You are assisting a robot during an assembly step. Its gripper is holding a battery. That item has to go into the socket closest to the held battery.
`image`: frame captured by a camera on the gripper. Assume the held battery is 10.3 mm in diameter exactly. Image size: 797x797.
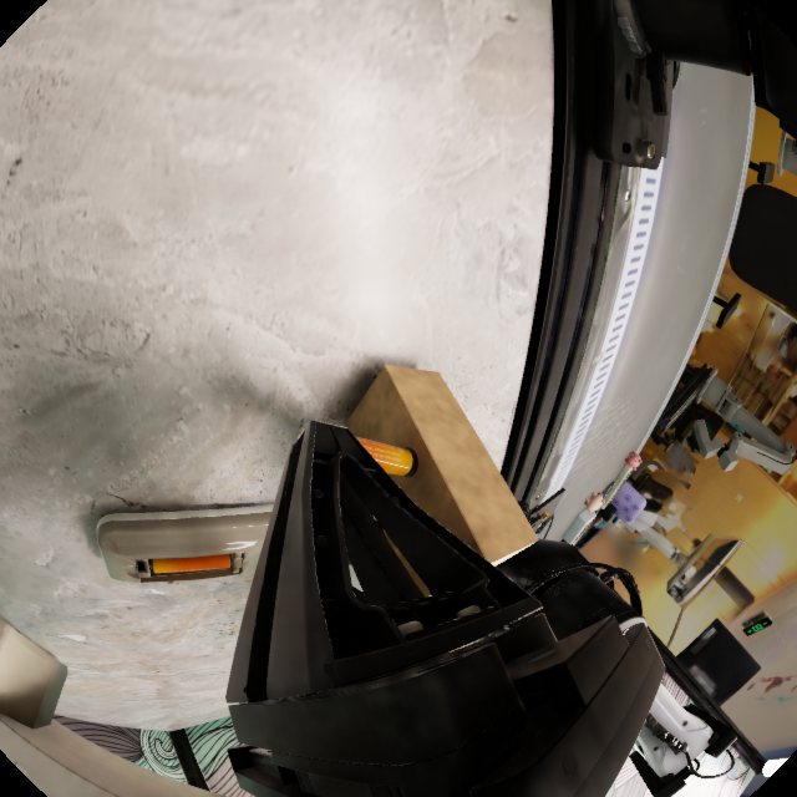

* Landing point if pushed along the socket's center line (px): (410, 462)
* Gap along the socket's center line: 3 mm
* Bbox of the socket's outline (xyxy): [398, 447, 418, 477]
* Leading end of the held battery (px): (404, 462)
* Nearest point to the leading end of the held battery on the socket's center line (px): (401, 462)
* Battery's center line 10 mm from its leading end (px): (384, 458)
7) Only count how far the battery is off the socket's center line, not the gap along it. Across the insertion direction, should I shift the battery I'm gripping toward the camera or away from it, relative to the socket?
I should shift it away from the camera.
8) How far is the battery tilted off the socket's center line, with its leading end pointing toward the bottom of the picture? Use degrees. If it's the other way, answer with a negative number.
+12
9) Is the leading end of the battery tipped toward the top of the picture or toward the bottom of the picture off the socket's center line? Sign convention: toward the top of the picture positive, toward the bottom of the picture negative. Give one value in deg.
-12
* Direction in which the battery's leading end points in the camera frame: [0.74, 0.27, 0.61]
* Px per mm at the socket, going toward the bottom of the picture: 2.6
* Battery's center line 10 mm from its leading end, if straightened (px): (383, 464)
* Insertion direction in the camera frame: [0.77, 0.05, 0.63]
